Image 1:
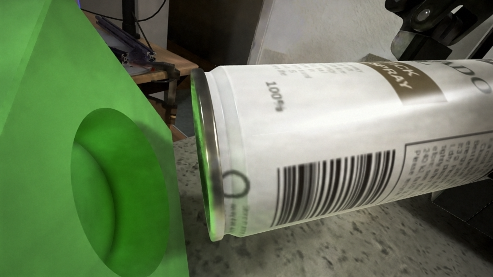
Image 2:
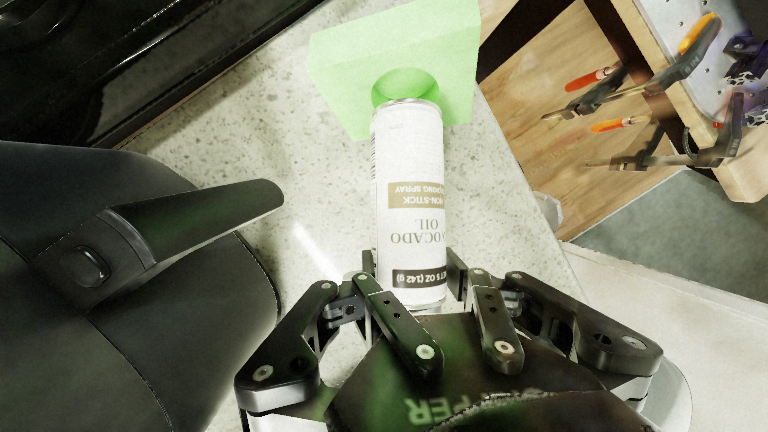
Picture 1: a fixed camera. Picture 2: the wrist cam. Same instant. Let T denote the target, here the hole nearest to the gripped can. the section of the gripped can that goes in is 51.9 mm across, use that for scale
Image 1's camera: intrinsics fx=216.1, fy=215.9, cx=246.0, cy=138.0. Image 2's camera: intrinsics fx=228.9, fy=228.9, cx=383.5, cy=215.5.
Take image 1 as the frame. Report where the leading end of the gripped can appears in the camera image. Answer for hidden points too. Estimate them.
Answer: (199, 154)
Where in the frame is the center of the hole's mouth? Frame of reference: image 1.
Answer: (136, 186)
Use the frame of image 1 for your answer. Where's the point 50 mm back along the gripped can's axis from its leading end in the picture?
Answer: (336, 136)
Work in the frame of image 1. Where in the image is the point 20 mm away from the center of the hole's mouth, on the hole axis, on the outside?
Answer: (195, 168)
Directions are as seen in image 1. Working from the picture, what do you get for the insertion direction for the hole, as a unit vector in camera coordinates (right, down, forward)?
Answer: [-0.96, 0.29, -0.06]
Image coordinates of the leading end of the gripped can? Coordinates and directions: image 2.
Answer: (405, 117)
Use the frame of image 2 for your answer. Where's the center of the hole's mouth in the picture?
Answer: (404, 98)
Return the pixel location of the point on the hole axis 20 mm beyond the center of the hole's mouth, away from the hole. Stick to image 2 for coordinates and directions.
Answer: (405, 119)
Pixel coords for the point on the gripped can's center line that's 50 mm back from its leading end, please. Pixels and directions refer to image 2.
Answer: (406, 185)
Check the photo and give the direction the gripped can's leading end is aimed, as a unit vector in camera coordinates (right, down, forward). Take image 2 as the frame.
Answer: [-0.02, -1.00, 0.04]
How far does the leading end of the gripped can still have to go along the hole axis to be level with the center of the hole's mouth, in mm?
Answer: 23.4 mm
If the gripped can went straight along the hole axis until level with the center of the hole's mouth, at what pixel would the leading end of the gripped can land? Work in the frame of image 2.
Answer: (404, 91)
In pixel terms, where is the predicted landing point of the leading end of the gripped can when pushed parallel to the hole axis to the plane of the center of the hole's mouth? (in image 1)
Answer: (125, 176)
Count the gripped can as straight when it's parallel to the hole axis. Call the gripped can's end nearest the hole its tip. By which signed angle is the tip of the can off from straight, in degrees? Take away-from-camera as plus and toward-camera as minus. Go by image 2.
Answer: -15°
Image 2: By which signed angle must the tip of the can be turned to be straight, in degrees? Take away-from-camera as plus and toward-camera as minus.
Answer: +15°
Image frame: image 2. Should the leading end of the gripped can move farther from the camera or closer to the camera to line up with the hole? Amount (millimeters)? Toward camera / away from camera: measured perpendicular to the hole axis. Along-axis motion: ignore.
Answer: farther, 6.3 mm
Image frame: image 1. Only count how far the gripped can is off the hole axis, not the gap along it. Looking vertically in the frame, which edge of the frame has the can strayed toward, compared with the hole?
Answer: The top edge
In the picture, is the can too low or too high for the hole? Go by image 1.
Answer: It's too high in the picture.
